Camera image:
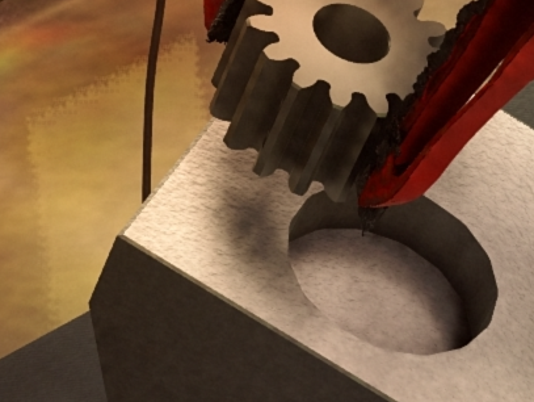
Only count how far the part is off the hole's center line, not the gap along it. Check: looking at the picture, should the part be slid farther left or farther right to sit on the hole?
Farther right
